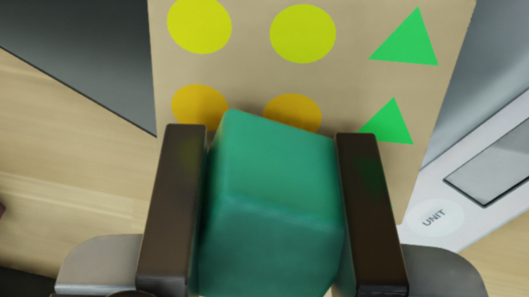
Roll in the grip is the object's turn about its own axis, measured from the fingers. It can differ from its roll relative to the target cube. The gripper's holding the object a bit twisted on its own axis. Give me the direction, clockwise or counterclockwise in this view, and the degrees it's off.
Clockwise, 18°
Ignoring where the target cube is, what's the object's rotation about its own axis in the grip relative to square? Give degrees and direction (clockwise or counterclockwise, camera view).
18° clockwise
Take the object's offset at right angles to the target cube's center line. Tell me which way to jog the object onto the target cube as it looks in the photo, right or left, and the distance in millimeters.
Right, 4.1 millimeters
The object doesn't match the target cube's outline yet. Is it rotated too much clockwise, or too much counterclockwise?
It's rotated too much clockwise.
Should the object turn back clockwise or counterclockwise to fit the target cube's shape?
counterclockwise
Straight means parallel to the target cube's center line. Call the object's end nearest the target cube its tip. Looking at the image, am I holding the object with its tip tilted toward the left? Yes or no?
Yes
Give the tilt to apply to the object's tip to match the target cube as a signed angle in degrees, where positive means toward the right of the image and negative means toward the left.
+5°
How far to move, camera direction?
9.9 mm toward the camera.
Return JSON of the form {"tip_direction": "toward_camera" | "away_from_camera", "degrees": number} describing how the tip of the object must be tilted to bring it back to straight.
{"tip_direction": "toward_camera", "degrees": 2}
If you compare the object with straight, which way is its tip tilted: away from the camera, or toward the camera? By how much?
Away from the camera, 2 degrees
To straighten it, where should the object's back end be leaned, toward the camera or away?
It should be leaned away from the camera.
